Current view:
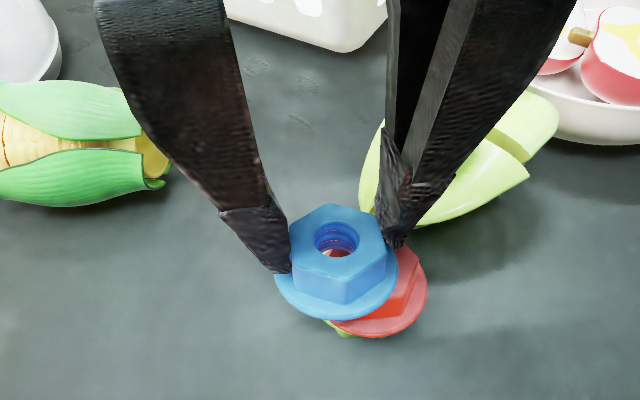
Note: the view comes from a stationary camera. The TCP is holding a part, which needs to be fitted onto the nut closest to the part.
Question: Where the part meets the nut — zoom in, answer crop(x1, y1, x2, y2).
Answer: crop(130, 80, 450, 400)
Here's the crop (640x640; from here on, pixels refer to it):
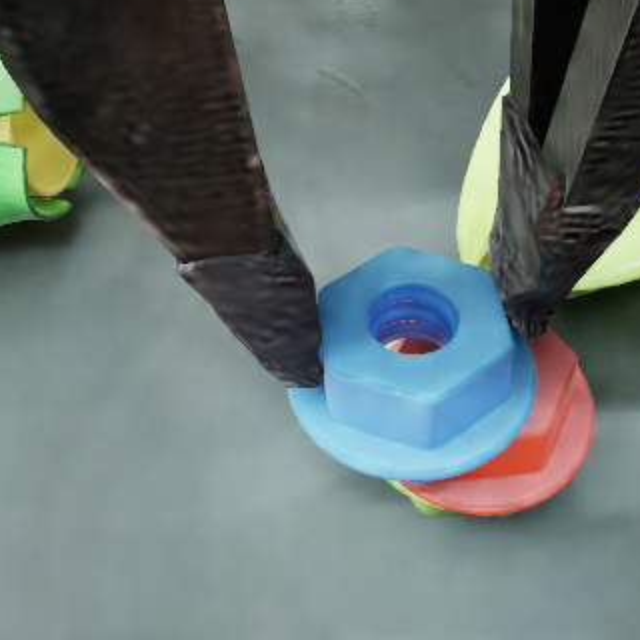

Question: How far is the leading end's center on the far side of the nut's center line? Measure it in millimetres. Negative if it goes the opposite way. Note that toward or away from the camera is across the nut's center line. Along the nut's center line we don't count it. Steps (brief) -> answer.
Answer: Leading end at (411, 378), nut at (484, 363)
Gap along the axis ≈ 1.4 mm
Pushed straight on, it lands at (411, 383)
Its miss has a component of 24.6 px to the near side
Scale that way ≈ 5.88 px/mm
Offset = 24.6 / 5.88 = 4.2 mm
=> -4.2

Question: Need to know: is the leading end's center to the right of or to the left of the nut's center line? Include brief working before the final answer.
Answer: Leading end at (411, 378), nut at (484, 363)
Gap along the axis ≈ 1.4 mm
Pushed straight on, it lands at (411, 383)
Its miss has a component of 71.3 px left
Scale that way ≈ 7.07 px/mm
Offset = 71.3 / 7.07 = 10.1 mm
=> Left

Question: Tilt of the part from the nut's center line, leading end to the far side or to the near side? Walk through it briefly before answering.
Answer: Leading end at (411, 378)
10 mm back along its center line: (412, 332)
If it were straight, that would be at (412, 336)
The difference has a component of 3.9 px to the far side
At about 6.09 px/mm, that's 3.9 / 6.09 = 0.6 mm
Its back end leans asin(0.6 / 10) = 3° that way, so its leading end points to the near side
=> Near side

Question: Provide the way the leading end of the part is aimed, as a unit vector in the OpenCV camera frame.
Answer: [0.01, 0.70, 0.71]
